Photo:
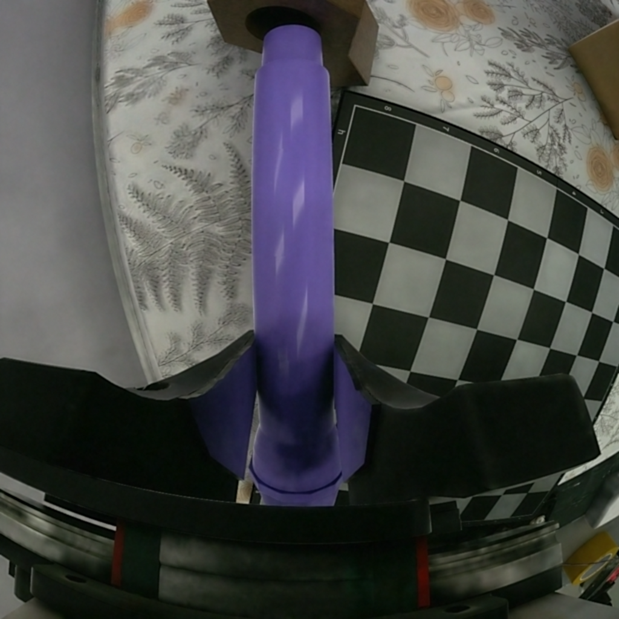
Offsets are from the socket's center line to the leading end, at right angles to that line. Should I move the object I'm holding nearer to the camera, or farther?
I should move it farther.
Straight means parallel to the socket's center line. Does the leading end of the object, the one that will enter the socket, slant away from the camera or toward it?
away
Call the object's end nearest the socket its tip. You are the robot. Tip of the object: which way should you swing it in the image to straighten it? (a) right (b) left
a
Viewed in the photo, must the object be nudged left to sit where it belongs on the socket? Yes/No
Yes
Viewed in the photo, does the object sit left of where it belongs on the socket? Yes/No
No
